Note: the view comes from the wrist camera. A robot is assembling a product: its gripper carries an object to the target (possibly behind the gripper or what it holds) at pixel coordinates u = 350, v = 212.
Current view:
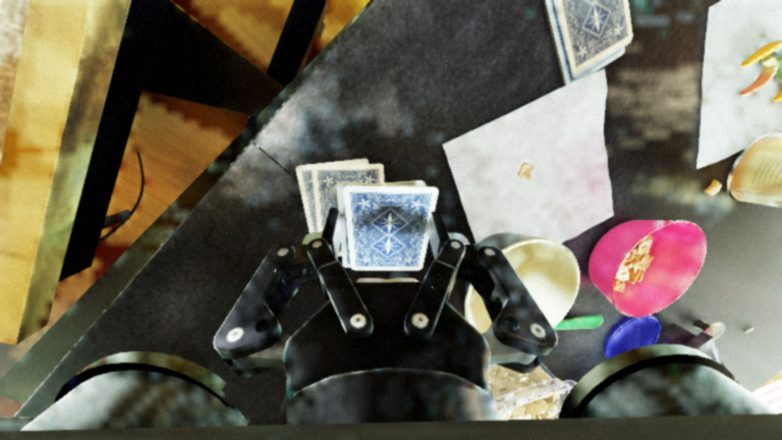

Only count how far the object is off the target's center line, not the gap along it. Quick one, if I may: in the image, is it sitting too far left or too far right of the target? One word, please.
right

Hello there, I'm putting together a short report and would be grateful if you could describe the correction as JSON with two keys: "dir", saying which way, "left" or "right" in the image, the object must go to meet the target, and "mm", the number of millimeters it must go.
{"dir": "left", "mm": 23.1}

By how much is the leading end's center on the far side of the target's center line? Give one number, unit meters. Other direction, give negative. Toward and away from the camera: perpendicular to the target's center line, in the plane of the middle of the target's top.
+0.0072

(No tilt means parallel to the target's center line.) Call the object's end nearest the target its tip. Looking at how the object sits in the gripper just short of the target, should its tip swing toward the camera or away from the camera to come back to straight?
Its tip should swing 21.2° away from the camera.

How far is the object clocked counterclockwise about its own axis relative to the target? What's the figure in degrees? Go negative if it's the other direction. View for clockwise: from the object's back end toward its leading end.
+1.3

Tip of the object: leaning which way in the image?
Right

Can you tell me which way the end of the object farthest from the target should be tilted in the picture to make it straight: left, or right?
Right

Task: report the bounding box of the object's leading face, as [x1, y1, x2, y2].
[334, 180, 425, 267]

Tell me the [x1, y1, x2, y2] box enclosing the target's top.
[310, 163, 384, 257]

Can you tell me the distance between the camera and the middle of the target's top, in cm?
23.8 cm

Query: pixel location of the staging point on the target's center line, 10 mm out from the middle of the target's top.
x=351, y=215

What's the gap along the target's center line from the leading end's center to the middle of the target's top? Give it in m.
Hard to tell at this size: roughly 0.0270 to 0.0520 m. A closer look would help.

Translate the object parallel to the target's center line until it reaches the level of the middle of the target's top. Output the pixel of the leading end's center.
x=376, y=213

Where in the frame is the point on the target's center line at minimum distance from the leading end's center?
x=352, y=229
